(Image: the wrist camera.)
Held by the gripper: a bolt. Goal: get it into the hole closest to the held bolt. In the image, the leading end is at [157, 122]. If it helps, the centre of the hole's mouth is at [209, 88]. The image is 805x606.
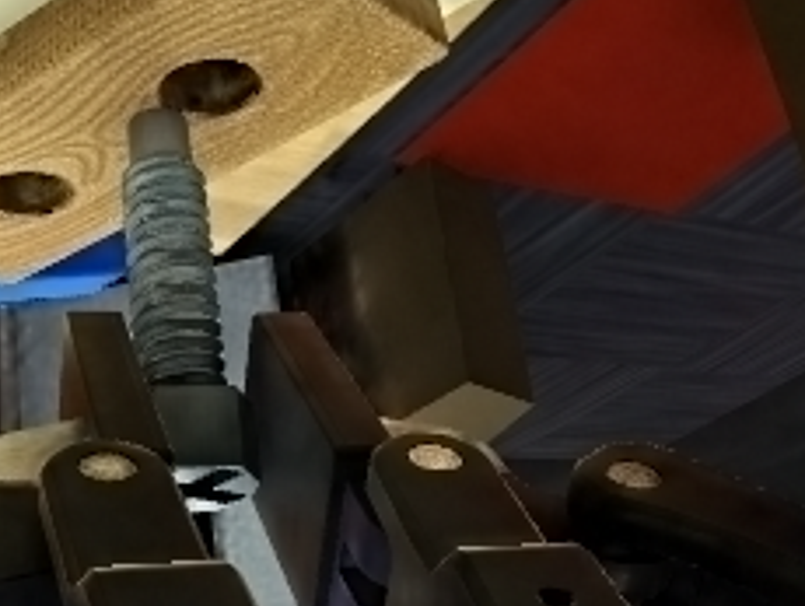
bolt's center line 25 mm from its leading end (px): [172, 286]
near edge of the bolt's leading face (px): [154, 105]
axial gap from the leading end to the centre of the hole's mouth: 0 mm
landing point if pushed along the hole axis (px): [157, 120]
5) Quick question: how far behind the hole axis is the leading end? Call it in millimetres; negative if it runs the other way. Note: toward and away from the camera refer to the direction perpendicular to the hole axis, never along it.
6
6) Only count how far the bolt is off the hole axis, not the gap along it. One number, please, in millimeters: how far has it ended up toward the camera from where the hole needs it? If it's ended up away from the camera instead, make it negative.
-6 mm
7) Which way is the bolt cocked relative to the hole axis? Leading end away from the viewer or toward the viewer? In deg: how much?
3° away
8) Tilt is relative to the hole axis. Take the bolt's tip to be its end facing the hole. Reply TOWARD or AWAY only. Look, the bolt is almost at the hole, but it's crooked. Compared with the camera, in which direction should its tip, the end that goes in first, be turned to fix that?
TOWARD
